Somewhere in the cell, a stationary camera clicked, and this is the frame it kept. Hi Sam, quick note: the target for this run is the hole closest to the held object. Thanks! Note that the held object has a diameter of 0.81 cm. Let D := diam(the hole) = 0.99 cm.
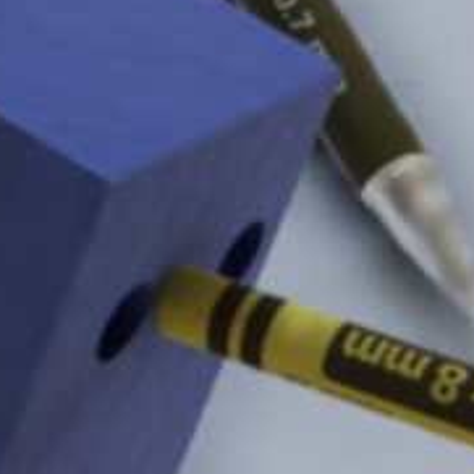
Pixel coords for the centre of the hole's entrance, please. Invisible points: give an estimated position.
(124, 322)

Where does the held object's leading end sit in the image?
(174, 299)

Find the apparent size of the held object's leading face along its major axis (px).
75

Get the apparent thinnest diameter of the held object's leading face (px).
28

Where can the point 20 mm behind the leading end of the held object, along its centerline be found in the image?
(340, 358)

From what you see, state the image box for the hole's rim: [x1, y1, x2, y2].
[96, 282, 151, 363]

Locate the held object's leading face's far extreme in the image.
(186, 306)

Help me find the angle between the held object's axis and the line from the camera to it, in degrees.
68.2

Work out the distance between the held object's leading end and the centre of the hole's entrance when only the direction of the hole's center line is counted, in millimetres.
1.6

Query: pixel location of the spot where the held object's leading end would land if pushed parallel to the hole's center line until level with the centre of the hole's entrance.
(162, 292)

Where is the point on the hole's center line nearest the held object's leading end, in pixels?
(136, 330)

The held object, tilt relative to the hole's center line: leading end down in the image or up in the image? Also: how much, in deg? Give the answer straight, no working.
10.9° down

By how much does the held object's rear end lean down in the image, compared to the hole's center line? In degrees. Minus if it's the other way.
-10.9

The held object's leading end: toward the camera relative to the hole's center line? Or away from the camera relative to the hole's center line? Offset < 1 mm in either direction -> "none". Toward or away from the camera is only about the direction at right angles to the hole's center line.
Away

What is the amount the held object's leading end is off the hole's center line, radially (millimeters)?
7.5
